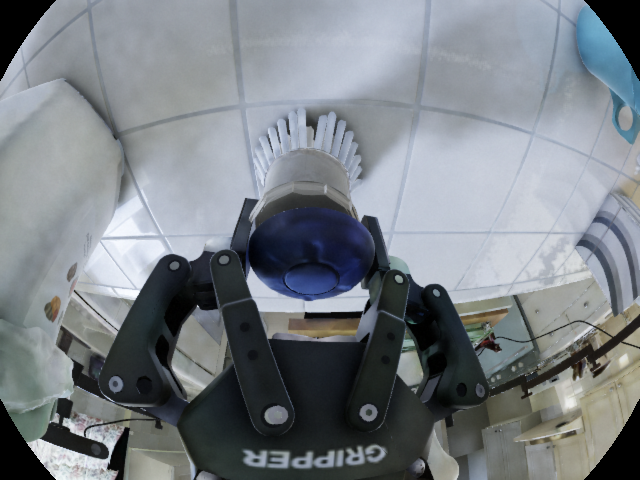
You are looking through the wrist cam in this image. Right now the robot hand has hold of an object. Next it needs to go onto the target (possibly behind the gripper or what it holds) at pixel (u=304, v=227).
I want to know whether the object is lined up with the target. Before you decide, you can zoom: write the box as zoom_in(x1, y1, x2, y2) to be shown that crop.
zoom_in(230, 120, 440, 330)
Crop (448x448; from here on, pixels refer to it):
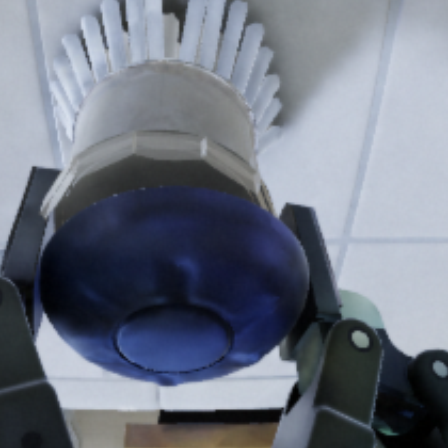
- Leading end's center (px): [173, 290]
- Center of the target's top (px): [159, 228]
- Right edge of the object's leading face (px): [305, 292]
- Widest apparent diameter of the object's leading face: 269 px
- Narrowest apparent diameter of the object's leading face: 181 px
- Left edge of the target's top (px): [46, 224]
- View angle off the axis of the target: 42°
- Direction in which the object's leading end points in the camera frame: [-0.03, -0.71, 0.70]
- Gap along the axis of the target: 12 mm
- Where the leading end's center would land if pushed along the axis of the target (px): [174, 252]
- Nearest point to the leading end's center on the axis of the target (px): [157, 266]
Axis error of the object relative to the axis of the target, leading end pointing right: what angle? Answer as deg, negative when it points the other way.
-1
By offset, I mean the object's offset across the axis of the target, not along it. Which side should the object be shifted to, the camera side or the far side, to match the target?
The camera side, 7 mm.
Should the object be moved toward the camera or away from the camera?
toward the camera
